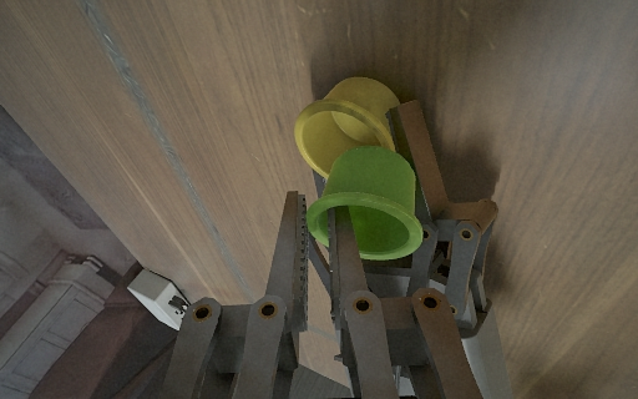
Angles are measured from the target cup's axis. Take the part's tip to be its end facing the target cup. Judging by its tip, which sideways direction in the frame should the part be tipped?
Right

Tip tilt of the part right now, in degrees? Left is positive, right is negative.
+14°

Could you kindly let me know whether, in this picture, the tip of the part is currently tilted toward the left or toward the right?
The tip is tilted toward the left.

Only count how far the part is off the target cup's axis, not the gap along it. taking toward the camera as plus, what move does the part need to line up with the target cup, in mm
-6.0 mm

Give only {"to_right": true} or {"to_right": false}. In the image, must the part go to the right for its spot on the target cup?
{"to_right": false}

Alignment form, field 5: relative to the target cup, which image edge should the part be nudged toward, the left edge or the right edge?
Left edge
